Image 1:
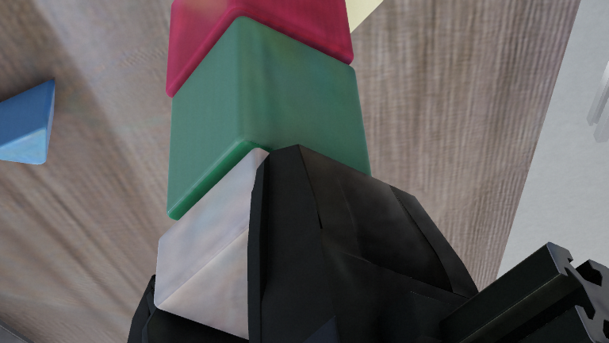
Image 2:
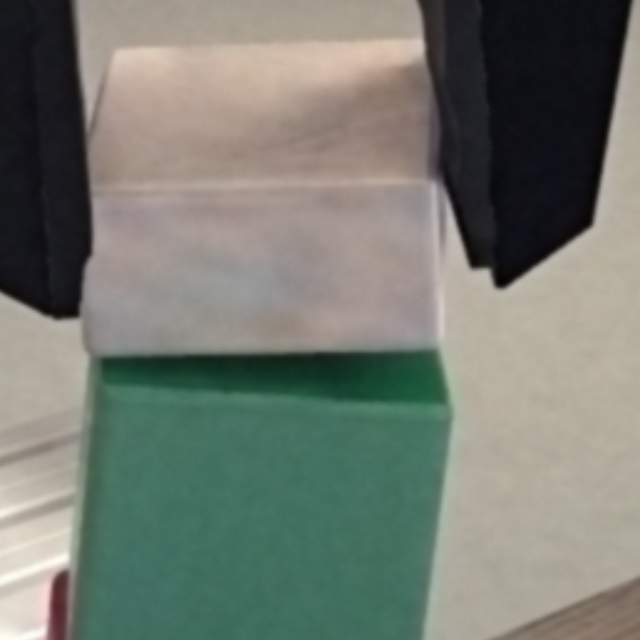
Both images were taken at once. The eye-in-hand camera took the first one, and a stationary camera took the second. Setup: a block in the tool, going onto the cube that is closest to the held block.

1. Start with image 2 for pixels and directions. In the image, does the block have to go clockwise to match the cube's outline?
No.
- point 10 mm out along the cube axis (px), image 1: (272, 250)
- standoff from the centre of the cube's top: 4.9 mm
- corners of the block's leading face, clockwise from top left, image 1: (156, 237), (255, 141), (385, 213), (284, 290)
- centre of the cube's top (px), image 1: (269, 202)
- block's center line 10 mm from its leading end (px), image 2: (265, 165)
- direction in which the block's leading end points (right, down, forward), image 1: [-0.09, -0.71, 0.70]
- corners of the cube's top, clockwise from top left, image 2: (97, 251), (426, 274), (458, 409), (93, 383)
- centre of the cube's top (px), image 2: (269, 326)
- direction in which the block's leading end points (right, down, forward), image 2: [0.08, 0.92, 0.38]
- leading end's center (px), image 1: (271, 225)
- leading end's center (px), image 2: (272, 272)
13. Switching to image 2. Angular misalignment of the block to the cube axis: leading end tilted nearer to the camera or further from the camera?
further
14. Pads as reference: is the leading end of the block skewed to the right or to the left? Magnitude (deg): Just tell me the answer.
0°
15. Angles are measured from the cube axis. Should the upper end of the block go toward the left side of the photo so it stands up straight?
No
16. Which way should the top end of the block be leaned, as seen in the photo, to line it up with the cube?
Right
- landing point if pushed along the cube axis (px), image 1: (270, 202)
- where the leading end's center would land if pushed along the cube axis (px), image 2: (267, 325)
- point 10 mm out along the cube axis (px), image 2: (279, 216)
